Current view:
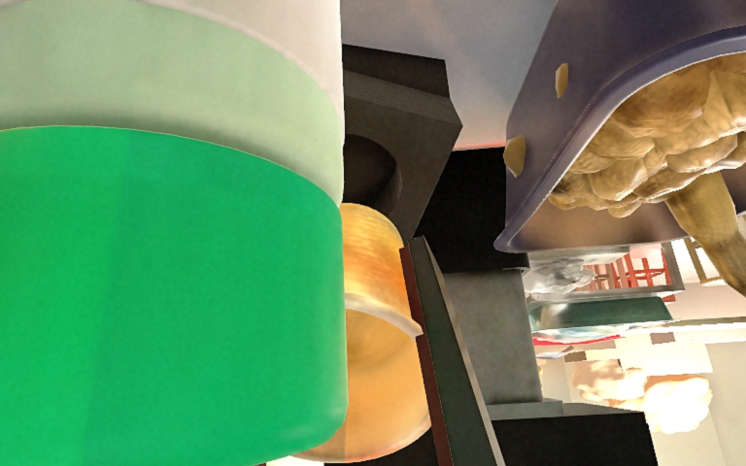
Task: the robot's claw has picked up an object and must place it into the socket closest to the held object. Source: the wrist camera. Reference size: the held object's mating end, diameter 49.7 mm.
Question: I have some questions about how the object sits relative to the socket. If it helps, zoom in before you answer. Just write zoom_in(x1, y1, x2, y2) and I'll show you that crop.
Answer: zoom_in(200, 70, 450, 320)
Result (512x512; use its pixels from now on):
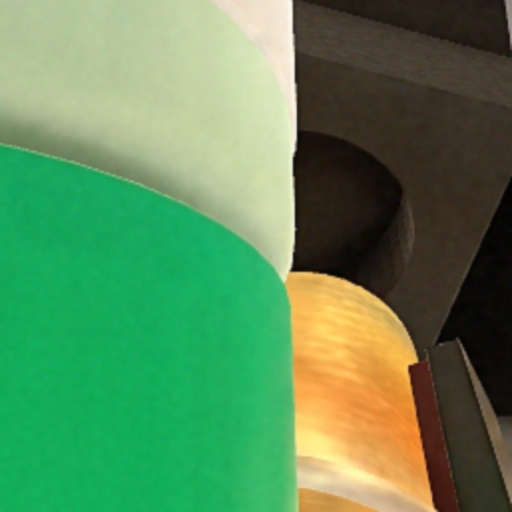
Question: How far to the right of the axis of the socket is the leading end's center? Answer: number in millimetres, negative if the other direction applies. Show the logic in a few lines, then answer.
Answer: Leading end at [303, 372], socket at [294, 239]
Gap along the axis ≈ 40.4 mm
Pushed straight in, it lands at [302, 256]
Its miss has a component of 7.8 px right
Scale that way ≈ 4.3 px/mm
Offset = 7.8 / 4.3 = 1.8 mm
Answer: 1.8
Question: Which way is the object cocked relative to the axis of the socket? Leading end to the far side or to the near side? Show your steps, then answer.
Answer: Leading end at [303, 372]
10 mm back along its center line: [299, 399]
If it were straight, that would be at [303, 407]
The difference has a component of 7.5 px to the near side
At about 3.75 px/mm, that's 7.5 / 3.75 = 2.0 mm
Its back end leans asin(2.0 / 10) = 12° that way, so its leading end points to the far side
Answer: Far side
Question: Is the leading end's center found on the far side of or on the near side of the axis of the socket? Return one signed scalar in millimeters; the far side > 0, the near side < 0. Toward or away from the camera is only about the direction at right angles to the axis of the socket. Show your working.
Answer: Leading end at [303, 372], socket at [294, 239]
Gap along the axis ≈ 40.4 mm
Pushed straight in, it lands at [302, 256]
Its miss has a component of 17.1 px to the far side
Scale that way ≈ 3.55 px/mm
Offset = 17.1 / 3.55 = 4.8 mm
Answer: 4.8
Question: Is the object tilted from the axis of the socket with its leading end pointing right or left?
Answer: Right
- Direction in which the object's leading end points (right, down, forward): [0.01, -0.47, 0.88]
